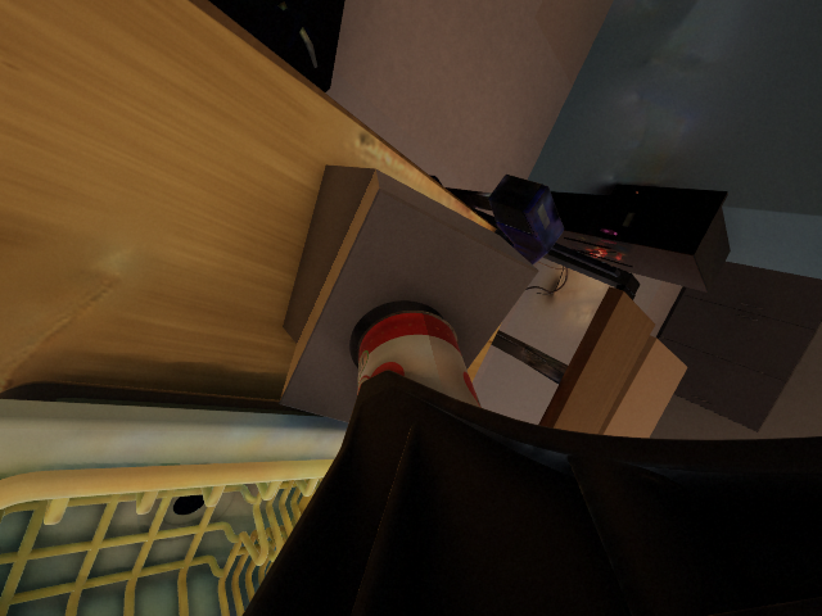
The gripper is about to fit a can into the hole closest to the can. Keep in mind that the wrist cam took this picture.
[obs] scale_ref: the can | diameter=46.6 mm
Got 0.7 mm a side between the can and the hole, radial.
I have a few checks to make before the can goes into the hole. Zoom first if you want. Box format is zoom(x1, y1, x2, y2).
zoom(290, 250, 510, 470)
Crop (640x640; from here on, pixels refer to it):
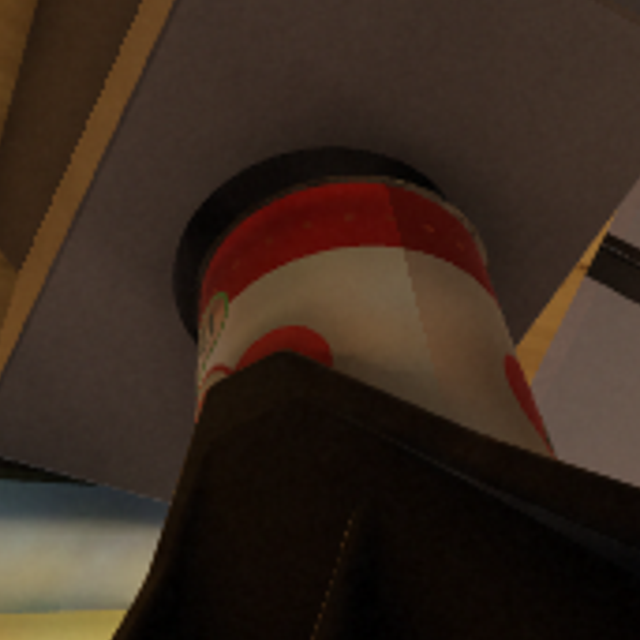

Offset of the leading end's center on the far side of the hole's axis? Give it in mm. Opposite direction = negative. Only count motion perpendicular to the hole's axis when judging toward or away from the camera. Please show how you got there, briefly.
Leading end at (344, 299), hole at (324, 279)
Gap along the axis ≈ 5.2 mm
Pushed straight in, it lands at (341, 279)
Its miss has a component of 2.9 px further from the camera
Scale that way ≈ 5.08 px/mm
Offset = 2.9 / 5.08 = 0.6 mm
=> 0.6

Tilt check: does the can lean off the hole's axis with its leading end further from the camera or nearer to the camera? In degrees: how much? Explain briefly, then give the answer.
If it were straight, the can would be seen about 37° from end-on
It's seen about 41° from end-on
Its tail end leans 41 - 37 = 4° further from the camera, so its leading end points nearer to the camera
=> nearer, 4°
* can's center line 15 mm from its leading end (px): (356, 367)
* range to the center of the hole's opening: 16.2 cm
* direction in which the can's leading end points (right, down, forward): [-0.12, -0.54, 0.83]
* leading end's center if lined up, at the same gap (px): (327, 298)
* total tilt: 4°
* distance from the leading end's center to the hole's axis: 2.7 mm
